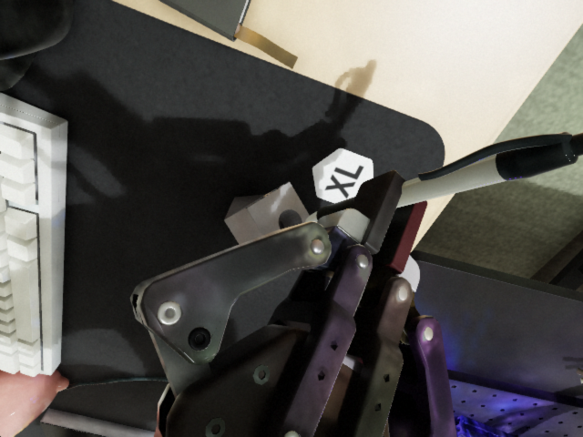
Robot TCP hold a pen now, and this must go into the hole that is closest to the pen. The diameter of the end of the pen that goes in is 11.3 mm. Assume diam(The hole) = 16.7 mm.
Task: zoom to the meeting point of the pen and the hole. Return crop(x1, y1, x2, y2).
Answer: crop(250, 180, 350, 280)
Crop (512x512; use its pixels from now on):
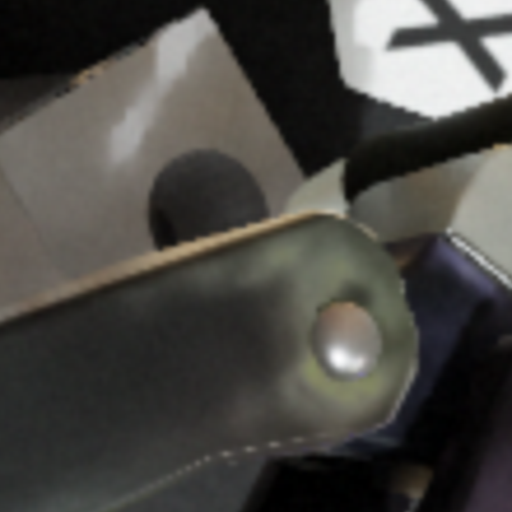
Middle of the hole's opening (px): [210, 218]
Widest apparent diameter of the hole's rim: 142 px
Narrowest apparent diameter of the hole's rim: 119 px
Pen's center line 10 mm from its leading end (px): [344, 196]
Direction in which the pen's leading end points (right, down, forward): [-0.49, 0.16, 0.85]
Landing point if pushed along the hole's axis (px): [289, 212]
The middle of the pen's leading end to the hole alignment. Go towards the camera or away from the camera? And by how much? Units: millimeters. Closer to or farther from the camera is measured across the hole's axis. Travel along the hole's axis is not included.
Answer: Towards, 11 mm
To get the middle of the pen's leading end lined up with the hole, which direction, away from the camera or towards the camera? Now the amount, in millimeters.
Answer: Towards, 11 mm
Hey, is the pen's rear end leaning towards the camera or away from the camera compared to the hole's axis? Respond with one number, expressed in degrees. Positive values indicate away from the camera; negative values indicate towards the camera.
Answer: -1.4
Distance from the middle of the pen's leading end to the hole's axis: 11 mm
